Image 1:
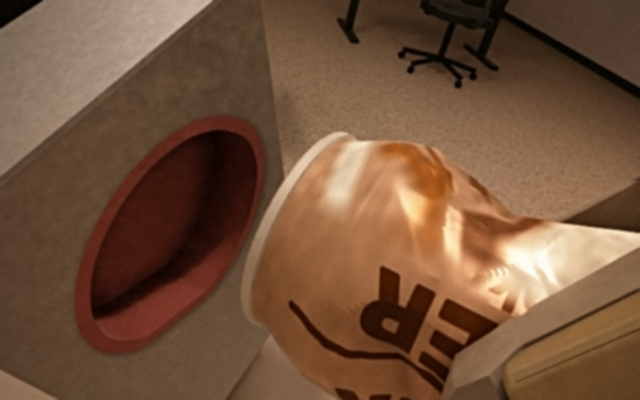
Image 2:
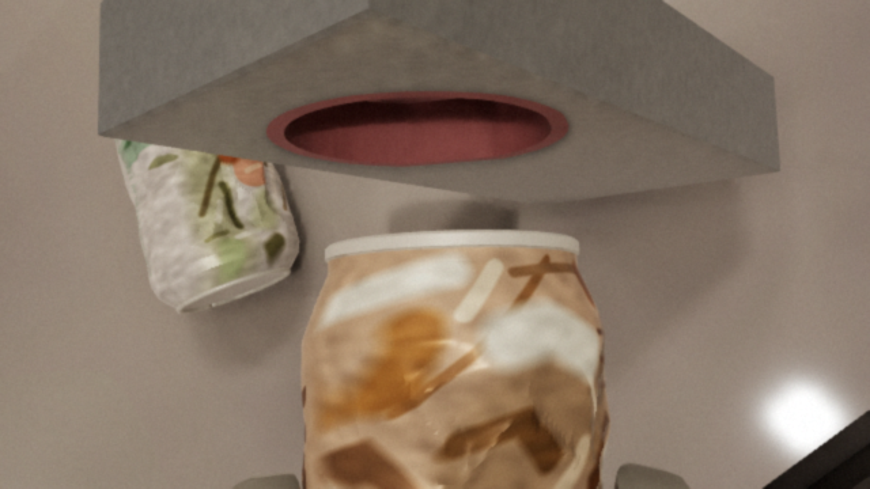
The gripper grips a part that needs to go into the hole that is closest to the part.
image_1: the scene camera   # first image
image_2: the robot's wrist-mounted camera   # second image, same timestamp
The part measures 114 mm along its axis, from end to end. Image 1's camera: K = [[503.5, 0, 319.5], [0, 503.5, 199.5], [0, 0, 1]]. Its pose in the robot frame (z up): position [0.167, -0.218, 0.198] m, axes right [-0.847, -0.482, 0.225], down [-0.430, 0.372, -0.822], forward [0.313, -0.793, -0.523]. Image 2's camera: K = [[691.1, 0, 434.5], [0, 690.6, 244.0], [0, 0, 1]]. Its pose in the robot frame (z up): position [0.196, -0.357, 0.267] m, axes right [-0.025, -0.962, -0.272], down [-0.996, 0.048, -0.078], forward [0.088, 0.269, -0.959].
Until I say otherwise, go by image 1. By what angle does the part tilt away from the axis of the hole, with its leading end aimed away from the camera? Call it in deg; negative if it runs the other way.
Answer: 0
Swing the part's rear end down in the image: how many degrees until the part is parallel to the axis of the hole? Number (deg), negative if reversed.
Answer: +1
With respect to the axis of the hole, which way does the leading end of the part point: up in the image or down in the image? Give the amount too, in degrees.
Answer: Down, 1°
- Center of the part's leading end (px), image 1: (302, 227)
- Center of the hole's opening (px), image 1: (187, 236)
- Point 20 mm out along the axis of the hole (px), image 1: (244, 270)
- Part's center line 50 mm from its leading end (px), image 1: (483, 318)
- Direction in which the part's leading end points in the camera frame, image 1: [-0.86, -0.41, 0.32]
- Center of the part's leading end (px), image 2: (451, 246)
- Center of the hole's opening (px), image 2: (418, 136)
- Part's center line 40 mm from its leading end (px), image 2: (457, 433)
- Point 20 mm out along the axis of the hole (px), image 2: (420, 217)
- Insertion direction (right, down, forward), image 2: [-0.03, -1.00, 0.09]
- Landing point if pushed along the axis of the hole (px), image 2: (447, 118)
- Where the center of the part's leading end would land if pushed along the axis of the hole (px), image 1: (218, 182)
